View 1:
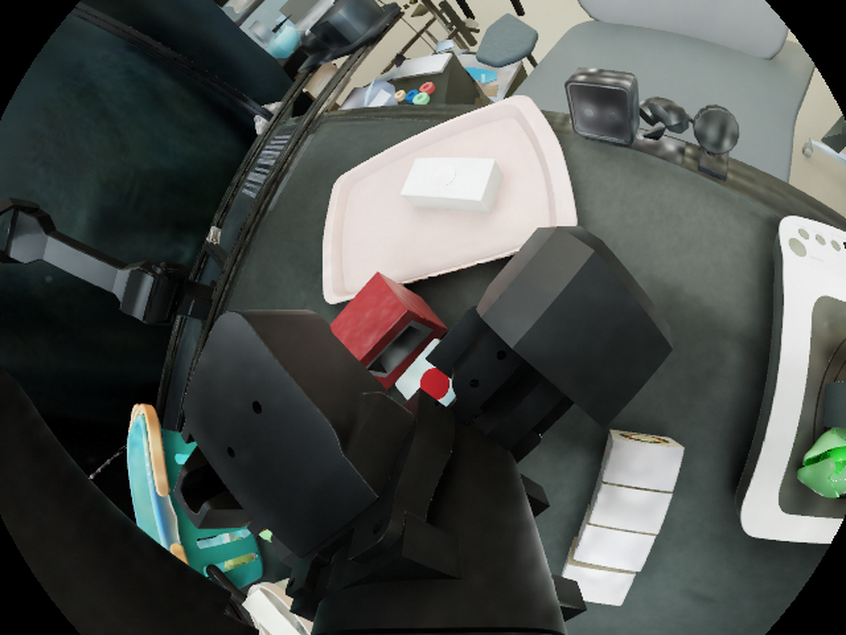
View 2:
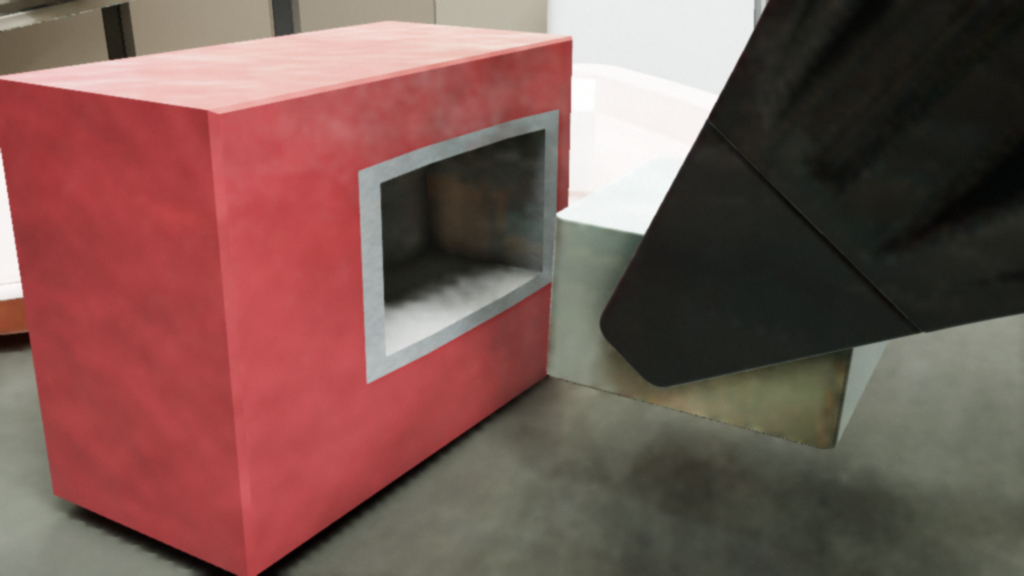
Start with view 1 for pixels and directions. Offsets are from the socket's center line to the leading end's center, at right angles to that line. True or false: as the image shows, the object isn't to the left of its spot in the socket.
True

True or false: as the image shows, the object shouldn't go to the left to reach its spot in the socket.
False

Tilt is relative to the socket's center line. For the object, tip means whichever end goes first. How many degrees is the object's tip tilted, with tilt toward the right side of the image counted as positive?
-5°

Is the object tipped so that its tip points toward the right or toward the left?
Its tip points toward the left.

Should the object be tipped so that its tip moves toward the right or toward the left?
Its tip should move toward the right.
